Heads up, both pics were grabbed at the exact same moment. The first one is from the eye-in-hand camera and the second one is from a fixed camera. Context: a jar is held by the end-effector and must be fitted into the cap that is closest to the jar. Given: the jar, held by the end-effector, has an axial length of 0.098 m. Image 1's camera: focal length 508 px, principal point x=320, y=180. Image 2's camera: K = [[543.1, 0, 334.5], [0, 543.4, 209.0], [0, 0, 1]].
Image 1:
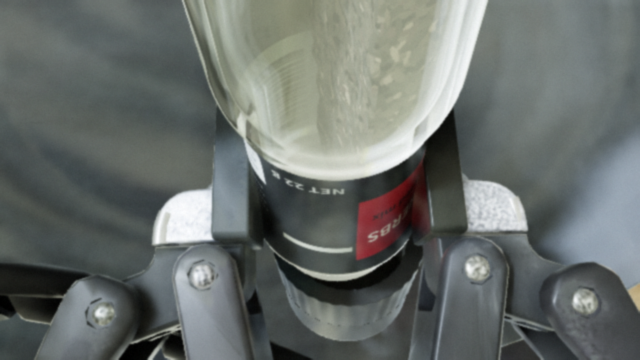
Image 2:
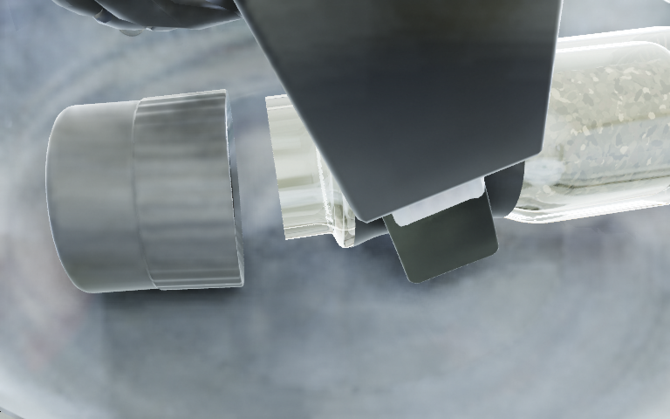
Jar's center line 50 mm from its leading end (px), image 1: x=336, y=99
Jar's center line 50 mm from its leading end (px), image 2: x=482, y=141
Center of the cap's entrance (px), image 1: x=347, y=233
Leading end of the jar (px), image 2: x=275, y=169
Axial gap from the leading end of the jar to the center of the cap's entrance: 9 mm
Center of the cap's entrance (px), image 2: x=235, y=188
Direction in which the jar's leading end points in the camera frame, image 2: [-0.99, 0.14, -0.09]
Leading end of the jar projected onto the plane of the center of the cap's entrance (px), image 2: x=234, y=171
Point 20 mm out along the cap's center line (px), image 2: x=322, y=181
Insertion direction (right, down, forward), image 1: [0.02, 0.60, 0.80]

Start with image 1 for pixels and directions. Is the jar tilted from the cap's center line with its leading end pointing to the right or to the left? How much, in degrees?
0°
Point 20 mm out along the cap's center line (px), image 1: x=348, y=193

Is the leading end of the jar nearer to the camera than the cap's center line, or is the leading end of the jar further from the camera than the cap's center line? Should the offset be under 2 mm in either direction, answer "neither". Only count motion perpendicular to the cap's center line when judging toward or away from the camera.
Nearer

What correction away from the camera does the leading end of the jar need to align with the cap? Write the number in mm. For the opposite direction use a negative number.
2
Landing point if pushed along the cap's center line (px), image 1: x=336, y=240
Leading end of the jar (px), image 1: x=336, y=223

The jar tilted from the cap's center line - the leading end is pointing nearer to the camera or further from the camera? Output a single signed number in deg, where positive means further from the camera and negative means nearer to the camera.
4
